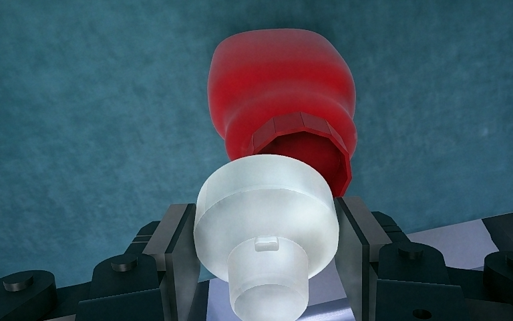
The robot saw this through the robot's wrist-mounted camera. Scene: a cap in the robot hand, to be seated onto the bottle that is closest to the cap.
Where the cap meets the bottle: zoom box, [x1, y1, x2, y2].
[120, 1, 440, 321]
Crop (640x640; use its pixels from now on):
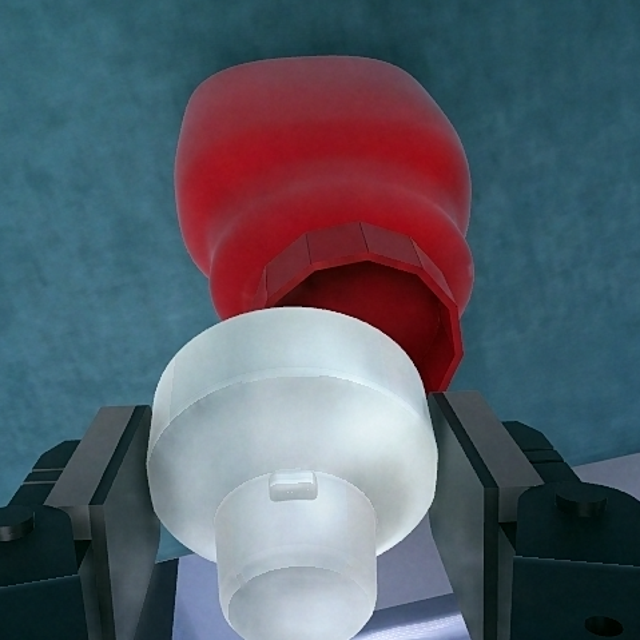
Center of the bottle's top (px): (357, 350)
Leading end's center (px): (289, 414)
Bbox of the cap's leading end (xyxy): [153, 305, 425, 505]
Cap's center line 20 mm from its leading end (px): (294, 514)
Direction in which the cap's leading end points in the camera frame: [-0.02, -0.60, 0.80]
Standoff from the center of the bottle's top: 15 mm
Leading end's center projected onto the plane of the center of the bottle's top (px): (285, 364)

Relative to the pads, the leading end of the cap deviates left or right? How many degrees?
0°

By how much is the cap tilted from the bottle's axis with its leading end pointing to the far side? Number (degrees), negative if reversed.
-9

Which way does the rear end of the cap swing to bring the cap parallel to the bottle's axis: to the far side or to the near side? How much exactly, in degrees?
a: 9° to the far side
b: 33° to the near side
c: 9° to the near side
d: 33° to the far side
c

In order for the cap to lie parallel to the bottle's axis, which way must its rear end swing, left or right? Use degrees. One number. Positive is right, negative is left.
2
